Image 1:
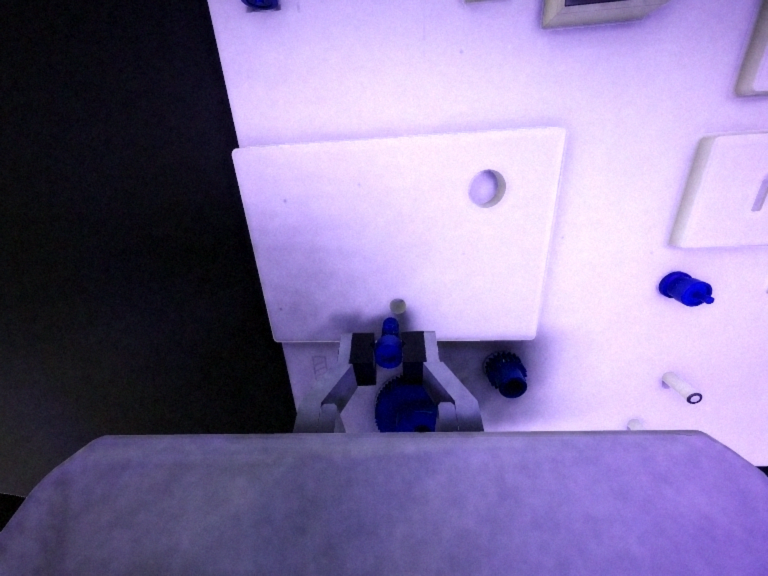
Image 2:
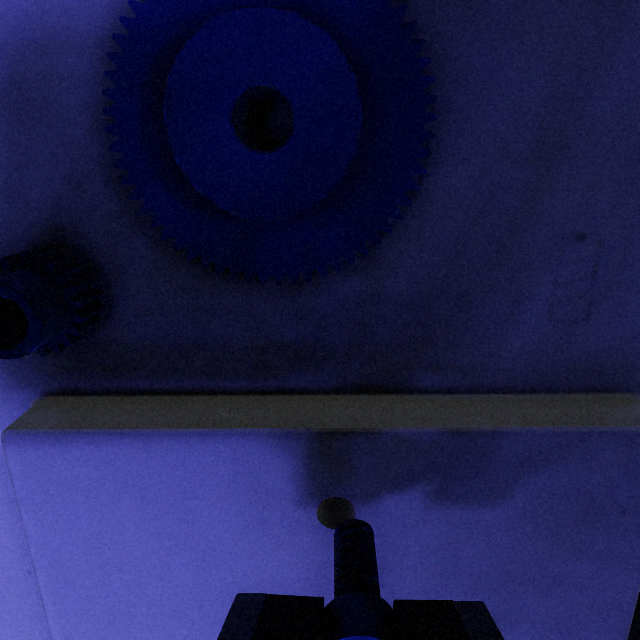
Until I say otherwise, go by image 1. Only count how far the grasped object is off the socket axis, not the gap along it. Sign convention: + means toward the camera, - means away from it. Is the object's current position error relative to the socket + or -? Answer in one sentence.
The error is -.
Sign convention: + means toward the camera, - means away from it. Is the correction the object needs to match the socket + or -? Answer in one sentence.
The correction is +.
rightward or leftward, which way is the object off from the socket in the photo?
leftward
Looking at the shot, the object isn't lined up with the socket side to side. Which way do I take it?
Right
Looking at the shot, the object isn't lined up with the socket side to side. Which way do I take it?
Right
